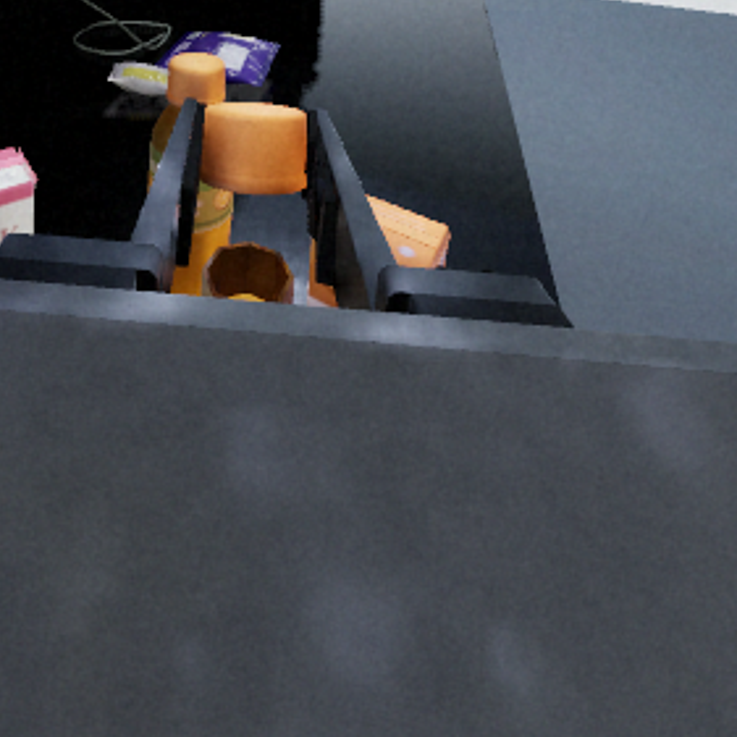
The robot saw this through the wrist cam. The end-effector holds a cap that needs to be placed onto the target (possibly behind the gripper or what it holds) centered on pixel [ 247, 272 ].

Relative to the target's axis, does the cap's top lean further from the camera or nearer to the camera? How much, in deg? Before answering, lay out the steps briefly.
Bottom at [252, 179]
10 mm back along its center line: [254, 142]
If it were straight, that would be at [254, 145]
The difference has a component of 5.4 px further from the camera
At about 1.77 px/mm, that's 5.4 / 1.77 = 3.1 mm
Its top leans asin(3.1 / 10) = 18° that way, so its bottom points nearer to the camera
=> 18° further
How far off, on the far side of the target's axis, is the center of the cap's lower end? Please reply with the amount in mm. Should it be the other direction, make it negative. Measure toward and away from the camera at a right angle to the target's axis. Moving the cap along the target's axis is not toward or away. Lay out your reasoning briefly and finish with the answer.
Bottom at [252, 179], target at [247, 272]
Gap along the axis ≈ 23.0 mm
Pushed straight on, it lands at [247, 254]
Its miss has a component of 17.1 px further from the camera
Scale that way ≈ 2.52 px/mm
Offset = 17.1 / 2.52 = 6.8 mm
=> 6.8
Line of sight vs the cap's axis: 77°
